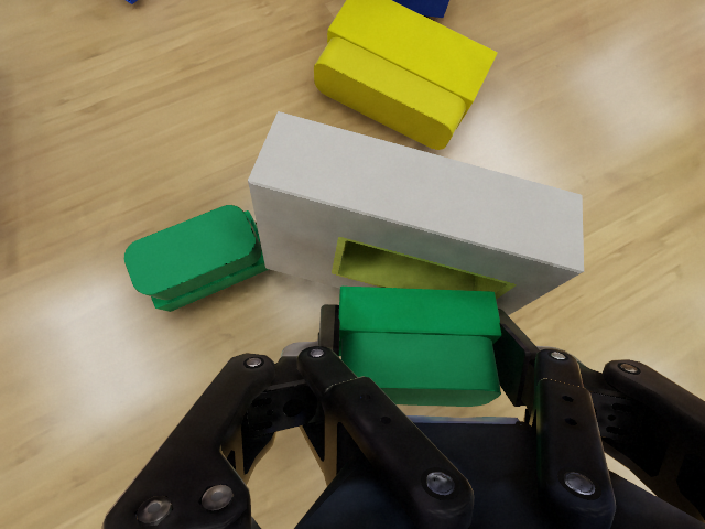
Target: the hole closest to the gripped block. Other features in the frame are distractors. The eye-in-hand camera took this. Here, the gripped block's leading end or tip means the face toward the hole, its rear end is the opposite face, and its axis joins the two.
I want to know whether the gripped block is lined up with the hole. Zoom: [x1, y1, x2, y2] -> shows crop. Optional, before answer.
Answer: [270, 160, 540, 430]
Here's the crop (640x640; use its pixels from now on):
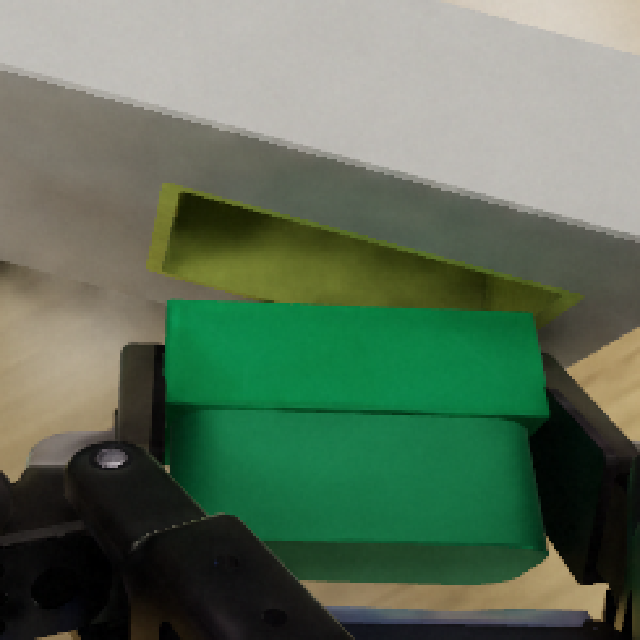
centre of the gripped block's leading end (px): (335, 344)
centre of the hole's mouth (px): (344, 281)
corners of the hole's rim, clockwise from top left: (179, 190), (564, 294), (479, 356), (161, 271)
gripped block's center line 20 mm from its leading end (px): (342, 449)
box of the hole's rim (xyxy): [161, 190, 564, 356]
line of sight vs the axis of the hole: 65°
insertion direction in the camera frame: [0.23, -0.88, 0.42]
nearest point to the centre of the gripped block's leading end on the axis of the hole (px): (334, 336)
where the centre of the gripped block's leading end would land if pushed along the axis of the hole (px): (345, 290)
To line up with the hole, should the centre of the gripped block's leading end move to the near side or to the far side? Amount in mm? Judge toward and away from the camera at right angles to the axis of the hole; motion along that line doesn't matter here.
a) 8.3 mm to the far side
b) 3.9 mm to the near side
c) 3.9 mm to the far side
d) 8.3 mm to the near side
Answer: b
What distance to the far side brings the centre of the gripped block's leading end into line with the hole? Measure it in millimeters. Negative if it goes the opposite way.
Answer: -3.9
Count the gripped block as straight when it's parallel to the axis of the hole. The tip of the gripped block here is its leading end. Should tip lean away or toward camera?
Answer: toward
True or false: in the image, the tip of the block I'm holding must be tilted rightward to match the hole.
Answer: True
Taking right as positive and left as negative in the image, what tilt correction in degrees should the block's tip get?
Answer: 13°
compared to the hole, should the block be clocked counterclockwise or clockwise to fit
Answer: clockwise
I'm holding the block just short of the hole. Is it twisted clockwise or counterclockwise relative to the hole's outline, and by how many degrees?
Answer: Counterclockwise, 6 degrees.
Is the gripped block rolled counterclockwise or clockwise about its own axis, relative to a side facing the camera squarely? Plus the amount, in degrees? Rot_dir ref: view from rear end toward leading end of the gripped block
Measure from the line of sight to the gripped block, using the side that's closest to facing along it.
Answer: 11° clockwise
